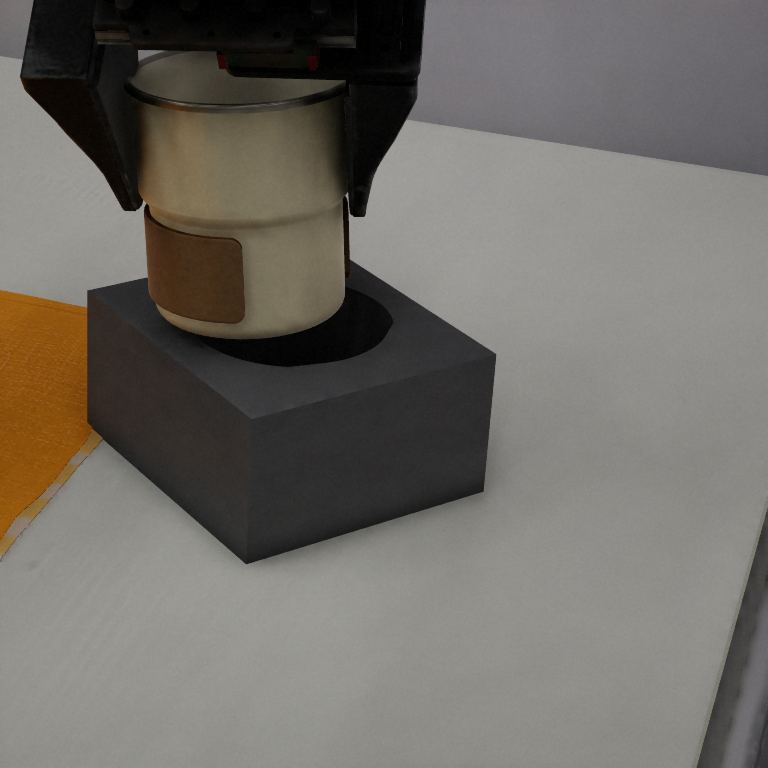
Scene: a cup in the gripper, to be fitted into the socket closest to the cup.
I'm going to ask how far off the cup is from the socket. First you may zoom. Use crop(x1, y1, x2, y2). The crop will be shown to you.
crop(70, 60, 520, 510)
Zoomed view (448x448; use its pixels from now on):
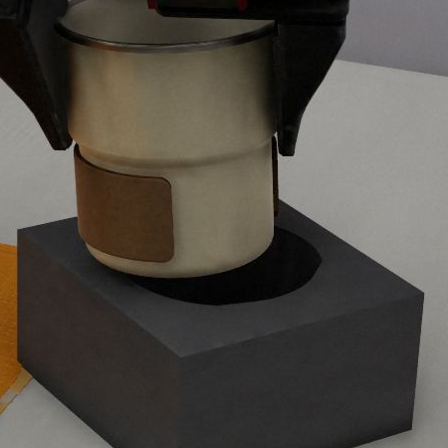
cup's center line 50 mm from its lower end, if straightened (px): (184, 112)
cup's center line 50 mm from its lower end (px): (174, 109)
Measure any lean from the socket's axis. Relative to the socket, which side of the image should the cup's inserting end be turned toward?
Left
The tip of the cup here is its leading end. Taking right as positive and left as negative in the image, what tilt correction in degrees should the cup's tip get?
-4°
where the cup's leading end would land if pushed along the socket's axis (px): (179, 258)
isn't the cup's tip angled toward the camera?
yes
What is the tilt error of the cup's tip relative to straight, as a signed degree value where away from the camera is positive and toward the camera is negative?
-3°
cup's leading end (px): (179, 246)
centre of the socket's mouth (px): (220, 259)
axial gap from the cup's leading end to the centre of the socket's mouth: 5 mm
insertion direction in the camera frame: [-0.06, 0.89, 0.45]
